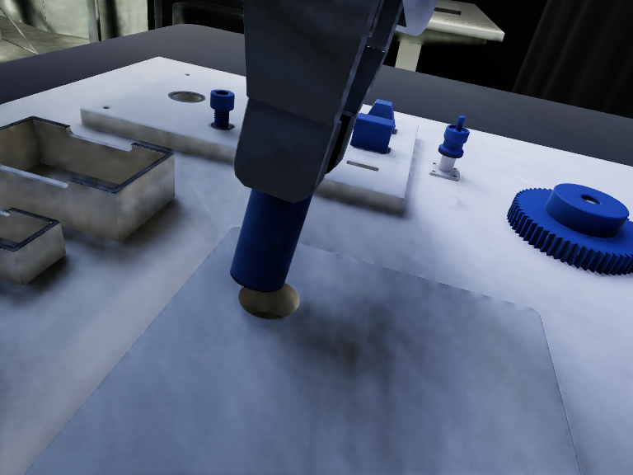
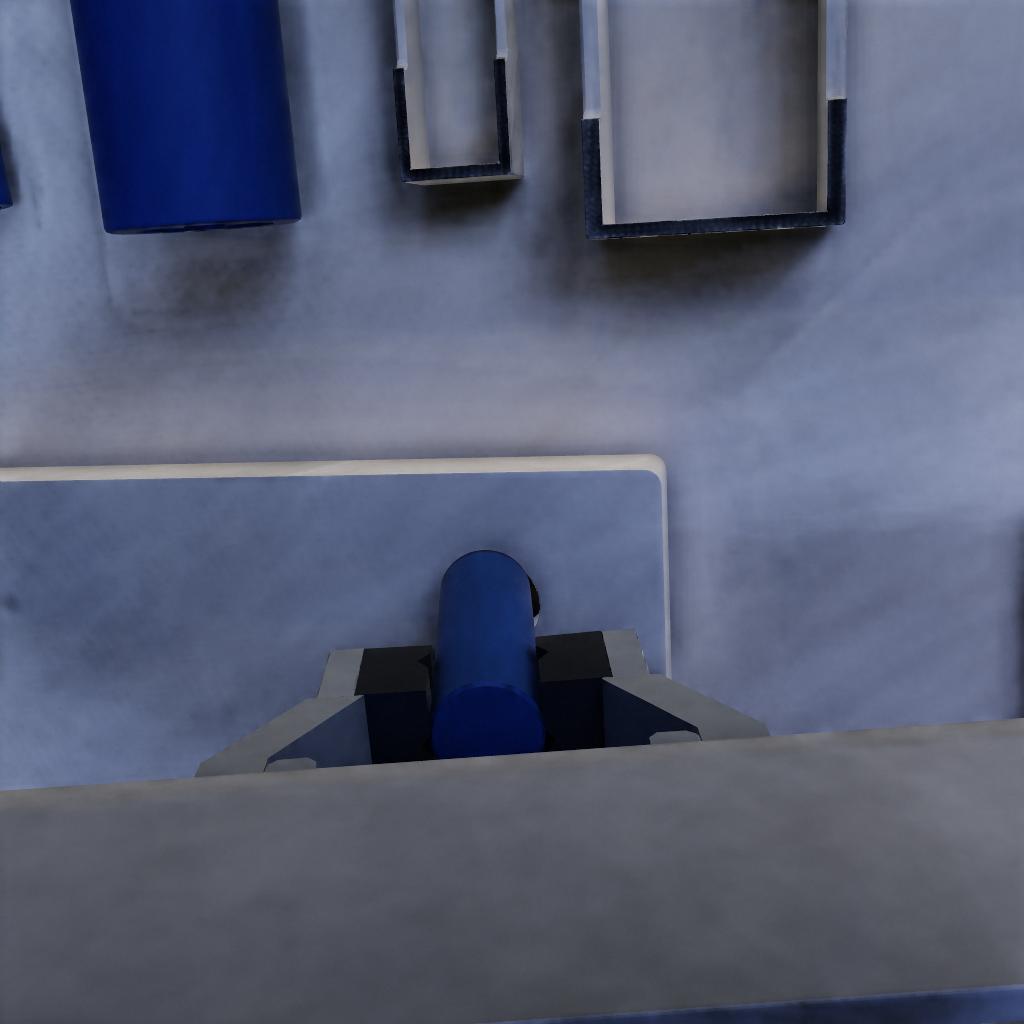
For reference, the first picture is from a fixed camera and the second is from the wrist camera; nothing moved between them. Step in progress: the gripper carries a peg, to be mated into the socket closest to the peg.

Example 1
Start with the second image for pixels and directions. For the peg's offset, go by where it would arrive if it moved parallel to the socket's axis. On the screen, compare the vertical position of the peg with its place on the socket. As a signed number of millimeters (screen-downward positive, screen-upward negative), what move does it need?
+4.4 mm

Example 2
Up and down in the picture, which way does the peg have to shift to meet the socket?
Down

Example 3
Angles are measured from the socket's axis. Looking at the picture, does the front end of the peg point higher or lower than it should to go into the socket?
higher

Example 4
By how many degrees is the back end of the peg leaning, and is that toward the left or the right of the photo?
12°, toward the right.
